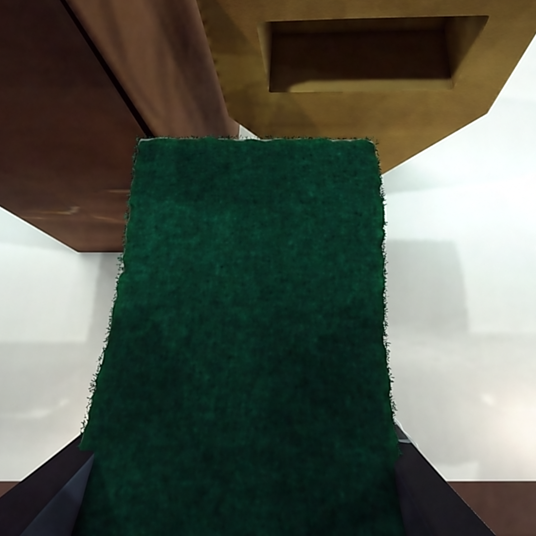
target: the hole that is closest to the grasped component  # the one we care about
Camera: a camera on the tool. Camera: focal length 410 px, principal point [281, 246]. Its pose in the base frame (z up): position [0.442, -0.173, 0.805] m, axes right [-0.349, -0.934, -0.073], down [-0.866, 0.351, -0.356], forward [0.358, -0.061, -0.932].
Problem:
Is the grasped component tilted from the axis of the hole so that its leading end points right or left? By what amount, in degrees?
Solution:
Left, 1°

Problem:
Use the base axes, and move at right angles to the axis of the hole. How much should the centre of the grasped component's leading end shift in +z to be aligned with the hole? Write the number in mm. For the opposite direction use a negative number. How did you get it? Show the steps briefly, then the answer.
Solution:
Move right ≈ 34.1 mm, along [-0.39, -0.92, -0.01]
Move away from the camera ≈ -0.9 mm, along [0.00, 0.01, -1.00]
z: 34.1 × -0.01 + -0.9 × -1.0 = 0.6 mm
Final answer: 0.6

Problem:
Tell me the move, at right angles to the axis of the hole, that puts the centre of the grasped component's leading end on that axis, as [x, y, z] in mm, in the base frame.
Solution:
[-13.1, -31.4, 0.7]

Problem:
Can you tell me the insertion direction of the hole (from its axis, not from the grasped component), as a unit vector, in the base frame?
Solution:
[0.92, -0.39, 0.00]

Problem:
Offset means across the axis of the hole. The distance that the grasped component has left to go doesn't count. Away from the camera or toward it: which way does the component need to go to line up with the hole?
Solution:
toward

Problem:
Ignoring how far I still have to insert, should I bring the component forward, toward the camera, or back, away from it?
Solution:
I should bring it forward.

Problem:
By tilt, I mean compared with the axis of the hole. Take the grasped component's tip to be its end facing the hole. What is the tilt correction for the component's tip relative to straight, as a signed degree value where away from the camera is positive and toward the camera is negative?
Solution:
-4°

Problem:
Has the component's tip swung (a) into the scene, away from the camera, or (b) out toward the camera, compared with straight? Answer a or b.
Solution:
a

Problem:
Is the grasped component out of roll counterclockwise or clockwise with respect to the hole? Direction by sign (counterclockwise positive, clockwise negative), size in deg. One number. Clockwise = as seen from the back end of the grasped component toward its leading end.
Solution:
-3

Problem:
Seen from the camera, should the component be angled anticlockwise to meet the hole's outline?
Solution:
Yes

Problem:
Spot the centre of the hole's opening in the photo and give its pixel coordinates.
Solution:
[364, 58]

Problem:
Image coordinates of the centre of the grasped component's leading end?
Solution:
[259, 163]

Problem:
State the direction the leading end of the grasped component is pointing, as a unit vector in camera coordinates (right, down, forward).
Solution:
[0.02, -0.91, 0.41]

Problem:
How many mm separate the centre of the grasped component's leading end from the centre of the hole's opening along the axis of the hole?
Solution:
41.2 mm

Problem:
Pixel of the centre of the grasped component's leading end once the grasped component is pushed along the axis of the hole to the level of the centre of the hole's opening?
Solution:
[266, 62]

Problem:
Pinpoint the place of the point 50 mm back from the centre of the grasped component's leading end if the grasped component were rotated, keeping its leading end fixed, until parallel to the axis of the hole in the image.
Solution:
[249, 321]
